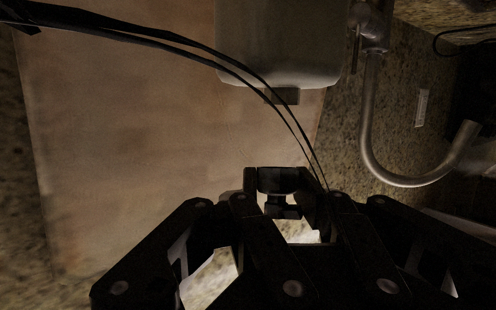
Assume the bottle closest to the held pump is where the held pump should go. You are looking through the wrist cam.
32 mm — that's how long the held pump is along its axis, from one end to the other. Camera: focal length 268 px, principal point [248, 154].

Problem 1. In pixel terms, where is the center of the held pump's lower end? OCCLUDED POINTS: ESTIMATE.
[277, 166]
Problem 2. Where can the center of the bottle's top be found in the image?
[281, 104]
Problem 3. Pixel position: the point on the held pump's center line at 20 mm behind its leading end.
[276, 199]
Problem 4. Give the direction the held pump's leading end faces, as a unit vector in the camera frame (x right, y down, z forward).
[0.04, -1.00, -0.03]
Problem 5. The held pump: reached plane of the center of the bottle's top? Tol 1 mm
No
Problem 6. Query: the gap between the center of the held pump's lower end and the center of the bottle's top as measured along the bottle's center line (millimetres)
37
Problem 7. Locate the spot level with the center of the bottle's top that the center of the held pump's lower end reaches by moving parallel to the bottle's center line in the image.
[281, 104]
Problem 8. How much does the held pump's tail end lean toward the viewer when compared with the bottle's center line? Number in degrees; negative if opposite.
11
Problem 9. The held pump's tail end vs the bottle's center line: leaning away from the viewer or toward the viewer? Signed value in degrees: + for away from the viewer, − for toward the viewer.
-11
